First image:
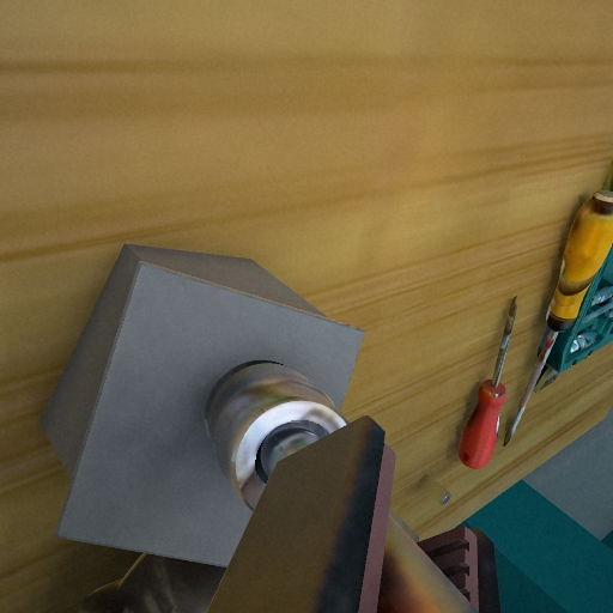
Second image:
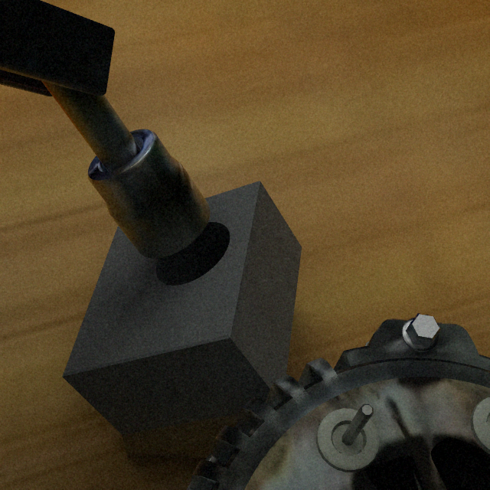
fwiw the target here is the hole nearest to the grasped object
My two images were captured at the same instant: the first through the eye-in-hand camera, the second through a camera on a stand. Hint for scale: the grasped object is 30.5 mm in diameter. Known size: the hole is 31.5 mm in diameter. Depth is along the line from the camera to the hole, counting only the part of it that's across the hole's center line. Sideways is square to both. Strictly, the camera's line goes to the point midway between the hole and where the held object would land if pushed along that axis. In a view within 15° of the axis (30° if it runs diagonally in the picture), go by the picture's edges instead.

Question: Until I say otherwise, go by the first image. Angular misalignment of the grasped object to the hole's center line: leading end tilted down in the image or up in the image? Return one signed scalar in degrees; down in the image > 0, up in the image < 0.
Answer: 1

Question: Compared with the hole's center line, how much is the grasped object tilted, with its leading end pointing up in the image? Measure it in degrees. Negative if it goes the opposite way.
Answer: -1

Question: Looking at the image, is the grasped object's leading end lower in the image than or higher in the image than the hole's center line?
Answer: Higher

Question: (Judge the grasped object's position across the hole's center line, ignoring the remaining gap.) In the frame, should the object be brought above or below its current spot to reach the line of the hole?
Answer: Below

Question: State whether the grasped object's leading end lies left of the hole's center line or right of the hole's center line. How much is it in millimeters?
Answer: 0.6 mm left
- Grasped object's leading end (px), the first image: [265, 418]
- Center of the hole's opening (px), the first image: [259, 413]
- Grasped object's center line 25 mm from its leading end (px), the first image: [285, 446]
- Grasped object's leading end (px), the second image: [174, 228]
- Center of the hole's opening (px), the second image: [192, 252]
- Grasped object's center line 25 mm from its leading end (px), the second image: [137, 178]
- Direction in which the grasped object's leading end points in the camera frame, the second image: [0.46, 0.69, 0.56]
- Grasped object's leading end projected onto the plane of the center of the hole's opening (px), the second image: [190, 250]
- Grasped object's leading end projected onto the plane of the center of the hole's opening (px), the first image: [257, 408]
